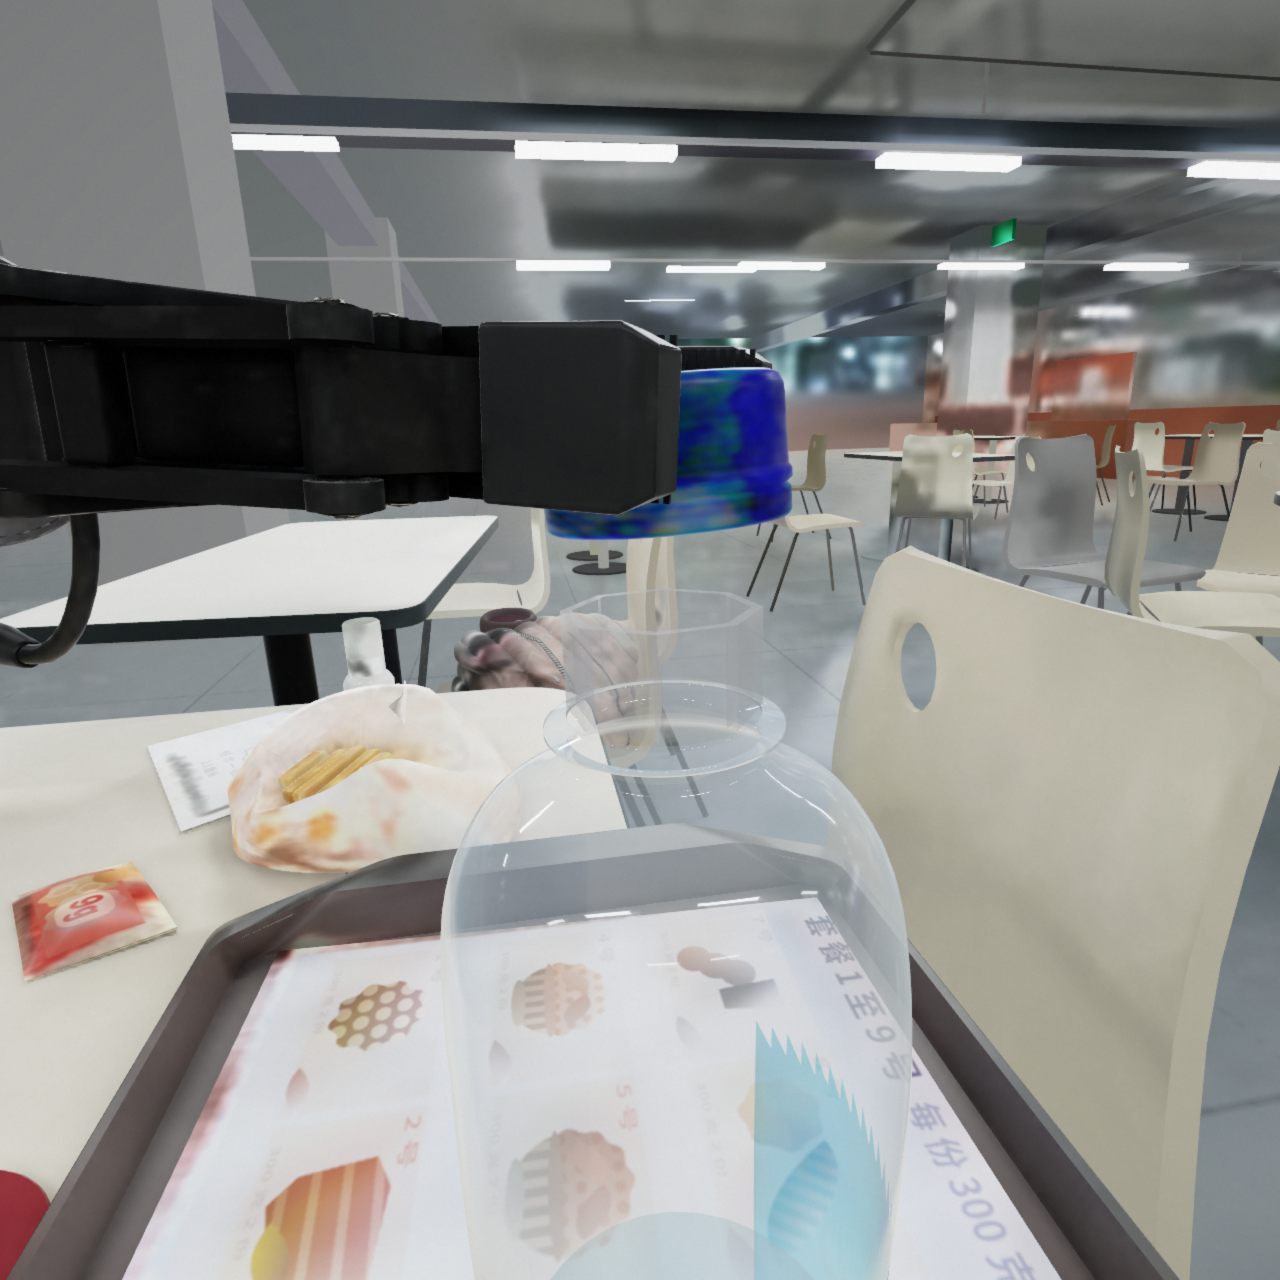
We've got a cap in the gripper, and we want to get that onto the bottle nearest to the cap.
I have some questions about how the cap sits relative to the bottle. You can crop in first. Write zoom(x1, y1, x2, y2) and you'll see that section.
zoom(440, 390, 830, 780)
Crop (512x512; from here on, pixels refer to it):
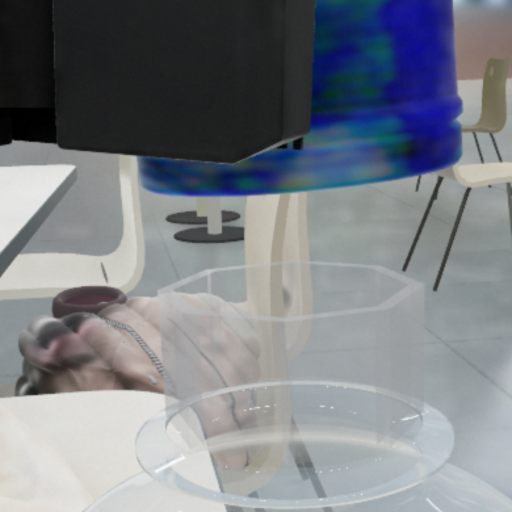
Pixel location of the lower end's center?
(300, 172)
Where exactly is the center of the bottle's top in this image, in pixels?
(290, 287)
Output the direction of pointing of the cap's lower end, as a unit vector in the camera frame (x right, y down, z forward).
[0.09, 0.96, 0.26]
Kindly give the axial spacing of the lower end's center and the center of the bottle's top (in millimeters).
11.0 mm
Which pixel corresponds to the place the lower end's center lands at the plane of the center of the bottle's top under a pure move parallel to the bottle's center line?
(303, 281)
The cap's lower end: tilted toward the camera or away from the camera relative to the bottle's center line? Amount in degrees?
0°
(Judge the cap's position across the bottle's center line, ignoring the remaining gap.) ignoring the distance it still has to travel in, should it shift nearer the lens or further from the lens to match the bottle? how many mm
nearer the lens, 2.4 mm
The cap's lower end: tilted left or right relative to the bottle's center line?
right
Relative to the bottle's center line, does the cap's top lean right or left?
left
